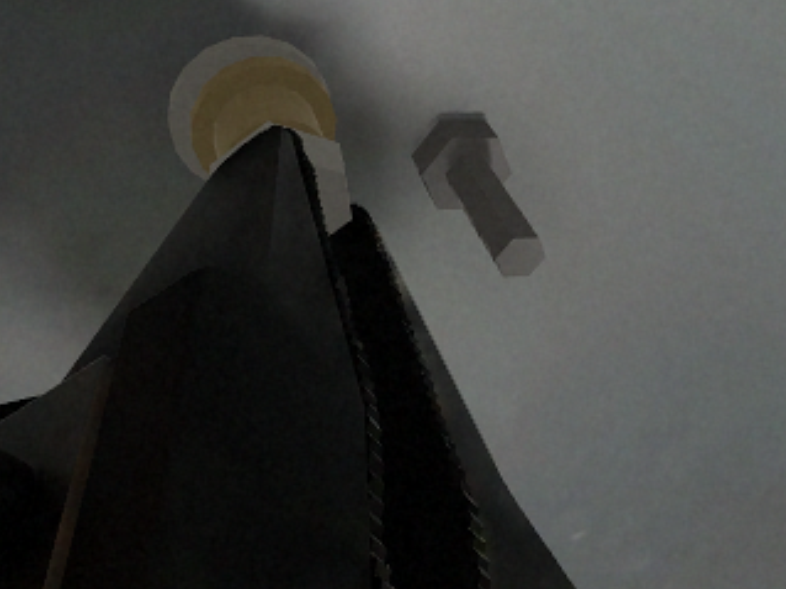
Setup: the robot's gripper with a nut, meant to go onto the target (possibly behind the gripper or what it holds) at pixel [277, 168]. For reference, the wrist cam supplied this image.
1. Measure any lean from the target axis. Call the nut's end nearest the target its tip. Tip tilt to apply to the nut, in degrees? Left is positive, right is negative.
+8°
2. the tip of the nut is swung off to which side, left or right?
right
